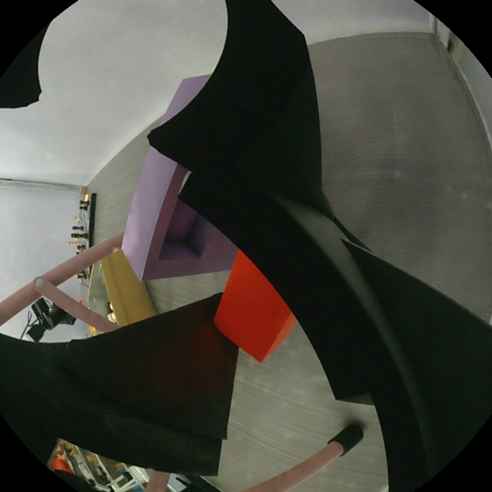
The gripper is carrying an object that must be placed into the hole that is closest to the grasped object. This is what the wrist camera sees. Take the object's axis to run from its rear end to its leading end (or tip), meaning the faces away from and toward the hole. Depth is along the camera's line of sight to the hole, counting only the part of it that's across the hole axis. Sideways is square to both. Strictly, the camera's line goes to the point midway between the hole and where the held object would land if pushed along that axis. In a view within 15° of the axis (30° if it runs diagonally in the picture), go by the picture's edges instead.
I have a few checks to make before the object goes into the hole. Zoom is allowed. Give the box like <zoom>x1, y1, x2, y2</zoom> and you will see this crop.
<zoom>90, 90, 390, 390</zoom>
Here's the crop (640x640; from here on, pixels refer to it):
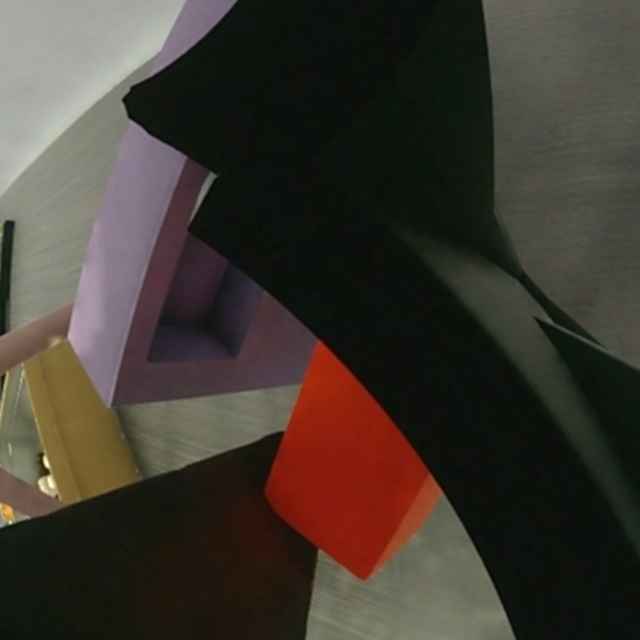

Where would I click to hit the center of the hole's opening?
[232, 257]

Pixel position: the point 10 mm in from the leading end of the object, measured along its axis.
[379, 409]

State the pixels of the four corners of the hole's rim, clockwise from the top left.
[233, 120], [321, 161], [236, 358], [145, 363]

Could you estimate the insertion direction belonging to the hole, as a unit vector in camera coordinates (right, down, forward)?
[-0.69, -0.51, 0.50]

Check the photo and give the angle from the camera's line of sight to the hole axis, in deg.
43

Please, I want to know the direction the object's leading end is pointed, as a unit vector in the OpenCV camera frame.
[-0.76, -0.43, 0.49]

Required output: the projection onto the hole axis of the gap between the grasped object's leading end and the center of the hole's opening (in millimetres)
30

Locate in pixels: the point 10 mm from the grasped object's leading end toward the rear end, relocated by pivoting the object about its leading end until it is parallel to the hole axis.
[375, 414]

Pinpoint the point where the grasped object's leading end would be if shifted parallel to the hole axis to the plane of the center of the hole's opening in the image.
[245, 307]

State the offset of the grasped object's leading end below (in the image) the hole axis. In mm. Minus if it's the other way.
7

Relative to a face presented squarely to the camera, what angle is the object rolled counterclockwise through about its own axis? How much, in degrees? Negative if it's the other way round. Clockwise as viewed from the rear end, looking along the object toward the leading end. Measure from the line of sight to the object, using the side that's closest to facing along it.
24

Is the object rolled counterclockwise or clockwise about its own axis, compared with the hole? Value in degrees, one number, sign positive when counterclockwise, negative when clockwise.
1

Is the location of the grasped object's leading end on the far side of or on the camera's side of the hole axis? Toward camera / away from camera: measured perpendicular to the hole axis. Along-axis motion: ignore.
far side

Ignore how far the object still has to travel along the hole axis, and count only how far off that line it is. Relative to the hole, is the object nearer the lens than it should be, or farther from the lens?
Farther

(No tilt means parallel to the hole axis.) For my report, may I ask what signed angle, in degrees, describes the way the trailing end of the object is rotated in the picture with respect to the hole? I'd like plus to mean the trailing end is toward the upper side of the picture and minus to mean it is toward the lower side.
+6°

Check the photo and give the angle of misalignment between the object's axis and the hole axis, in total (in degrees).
6
